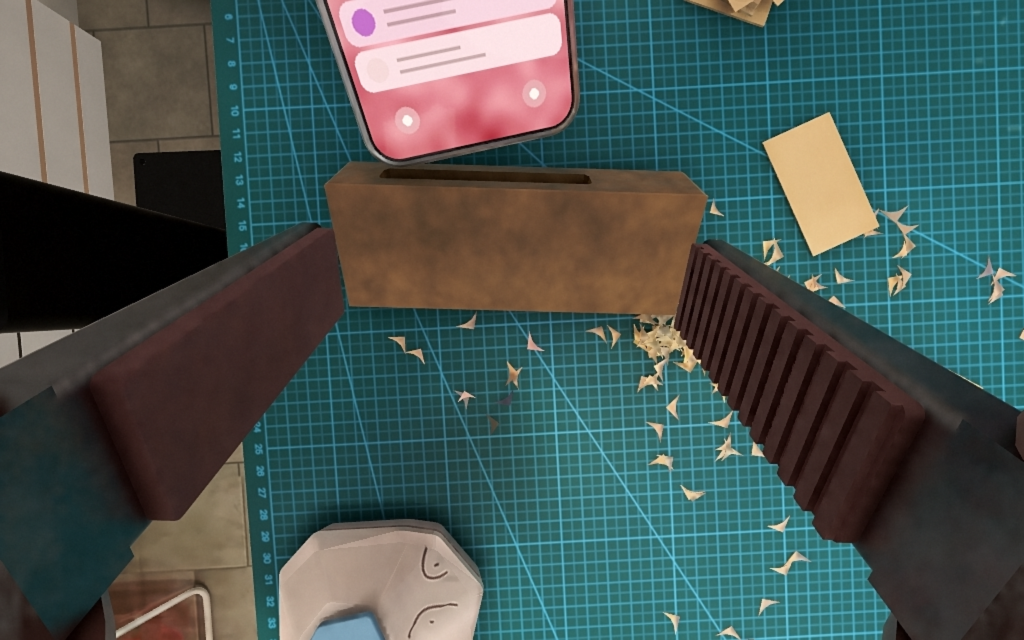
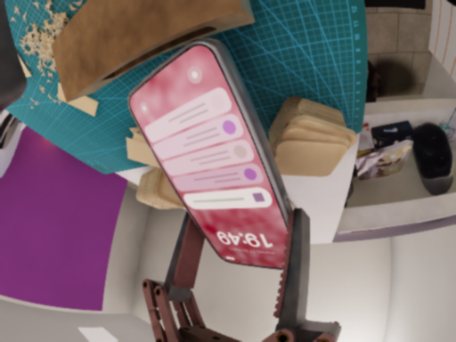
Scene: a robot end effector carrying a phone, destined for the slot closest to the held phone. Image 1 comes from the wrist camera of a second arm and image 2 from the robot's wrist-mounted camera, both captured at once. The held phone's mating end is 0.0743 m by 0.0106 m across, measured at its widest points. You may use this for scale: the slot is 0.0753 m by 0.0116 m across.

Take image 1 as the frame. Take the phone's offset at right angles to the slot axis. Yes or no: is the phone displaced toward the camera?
No

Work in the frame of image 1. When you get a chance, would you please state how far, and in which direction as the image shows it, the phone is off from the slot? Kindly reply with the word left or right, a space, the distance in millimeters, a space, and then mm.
left 2.8 mm

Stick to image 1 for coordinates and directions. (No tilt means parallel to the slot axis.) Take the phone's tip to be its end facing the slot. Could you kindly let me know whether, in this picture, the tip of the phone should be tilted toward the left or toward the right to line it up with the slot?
The tip should be tilted toward the left.
